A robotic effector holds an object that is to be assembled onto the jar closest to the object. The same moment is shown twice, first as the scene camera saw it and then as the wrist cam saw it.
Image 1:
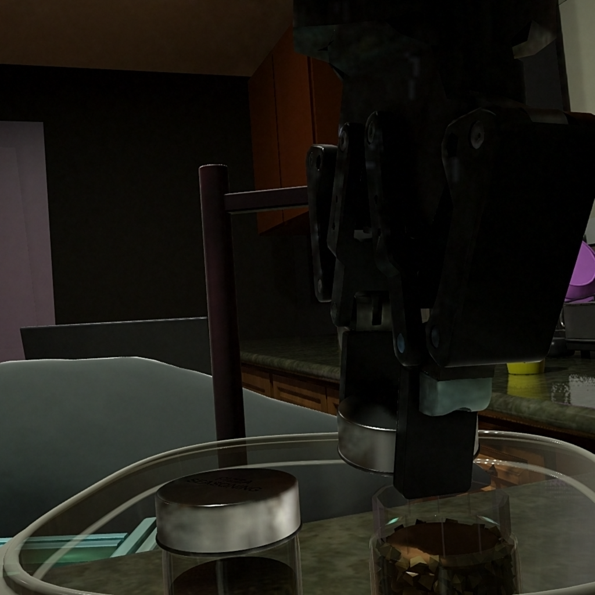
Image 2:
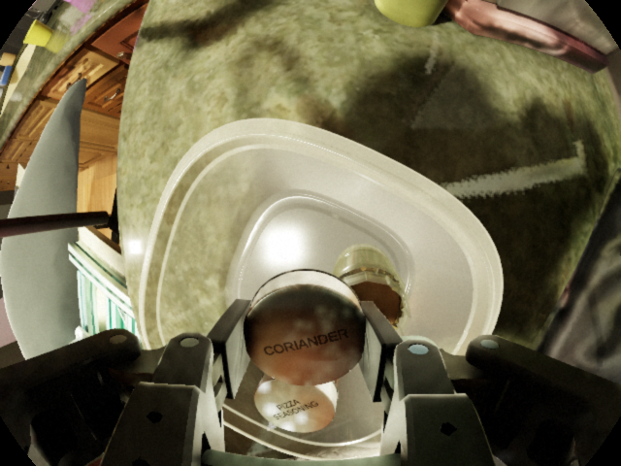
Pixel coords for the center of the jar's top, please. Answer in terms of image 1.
[438, 495]

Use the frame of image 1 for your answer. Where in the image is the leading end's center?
[407, 448]

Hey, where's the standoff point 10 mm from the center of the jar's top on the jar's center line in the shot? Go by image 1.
[436, 459]

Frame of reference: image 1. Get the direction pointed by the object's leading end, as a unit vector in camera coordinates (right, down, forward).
[0.08, 0.98, 0.18]

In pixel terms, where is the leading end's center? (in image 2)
[305, 321]

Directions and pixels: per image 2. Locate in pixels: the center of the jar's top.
[367, 321]

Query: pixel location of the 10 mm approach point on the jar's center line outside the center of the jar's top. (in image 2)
[368, 332]

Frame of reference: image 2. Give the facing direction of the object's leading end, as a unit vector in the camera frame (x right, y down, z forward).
[-0.01, -0.17, 0.99]

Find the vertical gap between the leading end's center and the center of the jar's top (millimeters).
8.7 mm

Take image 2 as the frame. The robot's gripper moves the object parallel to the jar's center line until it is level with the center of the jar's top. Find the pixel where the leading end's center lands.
[309, 313]

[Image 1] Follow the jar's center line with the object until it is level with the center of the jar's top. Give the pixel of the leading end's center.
[409, 475]

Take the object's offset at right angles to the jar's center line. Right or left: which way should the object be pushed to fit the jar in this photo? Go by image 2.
It should be pushed to the right.

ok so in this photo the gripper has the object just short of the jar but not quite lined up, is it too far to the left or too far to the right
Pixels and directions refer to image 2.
too far to the left

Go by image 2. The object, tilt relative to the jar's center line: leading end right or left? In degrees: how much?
Left, 11.1°

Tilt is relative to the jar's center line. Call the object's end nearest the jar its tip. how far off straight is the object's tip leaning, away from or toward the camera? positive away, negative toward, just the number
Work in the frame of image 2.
-2.5°

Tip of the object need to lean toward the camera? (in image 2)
No

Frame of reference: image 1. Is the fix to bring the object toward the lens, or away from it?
Toward the lens, 22.9 mm.
